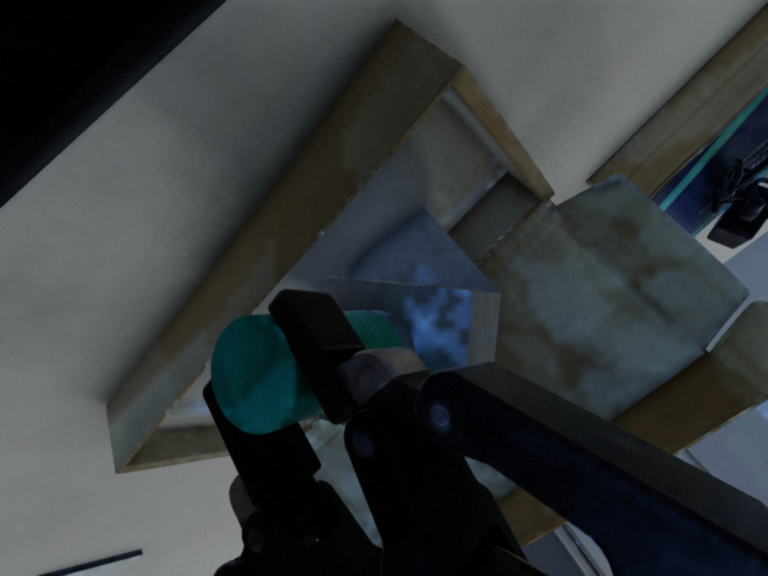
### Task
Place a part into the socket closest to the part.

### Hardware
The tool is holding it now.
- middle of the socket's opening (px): x=377, y=350
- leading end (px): x=366, y=350
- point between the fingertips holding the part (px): x=264, y=337
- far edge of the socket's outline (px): x=342, y=357
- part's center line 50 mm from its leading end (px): x=276, y=370
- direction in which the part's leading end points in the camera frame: [0.47, 0.02, 0.88]
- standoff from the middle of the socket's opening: 8 mm
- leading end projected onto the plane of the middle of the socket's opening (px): x=375, y=348

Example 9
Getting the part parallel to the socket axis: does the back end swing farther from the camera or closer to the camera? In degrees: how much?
closer, 3 degrees
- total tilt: 3 degrees
